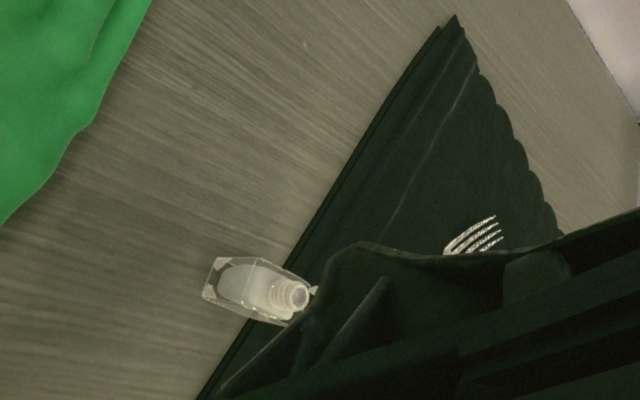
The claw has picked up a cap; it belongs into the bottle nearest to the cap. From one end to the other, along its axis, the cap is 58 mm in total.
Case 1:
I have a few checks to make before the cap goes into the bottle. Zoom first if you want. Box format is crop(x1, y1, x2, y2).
crop(260, 230, 360, 330)
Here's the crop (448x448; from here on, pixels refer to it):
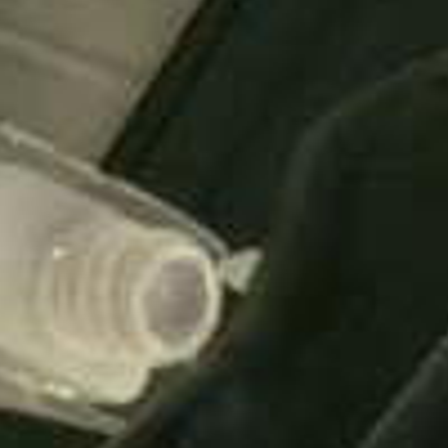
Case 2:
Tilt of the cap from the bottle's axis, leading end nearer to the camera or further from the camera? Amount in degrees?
Can't tell exactly from this view: somewhere between 7° nearer and 26° further. I'd look again from closer, or from another side.
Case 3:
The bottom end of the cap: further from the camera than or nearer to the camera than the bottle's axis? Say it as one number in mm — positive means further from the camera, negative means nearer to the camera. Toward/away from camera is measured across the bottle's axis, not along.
4
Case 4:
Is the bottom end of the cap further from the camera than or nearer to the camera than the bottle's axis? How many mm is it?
Further, 4 mm
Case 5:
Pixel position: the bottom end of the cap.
[229, 269]
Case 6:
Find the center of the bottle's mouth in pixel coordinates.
[178, 300]
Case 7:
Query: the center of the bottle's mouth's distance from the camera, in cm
19.3 cm
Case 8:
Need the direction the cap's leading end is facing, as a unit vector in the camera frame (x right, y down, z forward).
[-0.55, 0.09, 0.83]
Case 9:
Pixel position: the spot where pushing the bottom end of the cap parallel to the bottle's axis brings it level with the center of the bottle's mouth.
[217, 267]
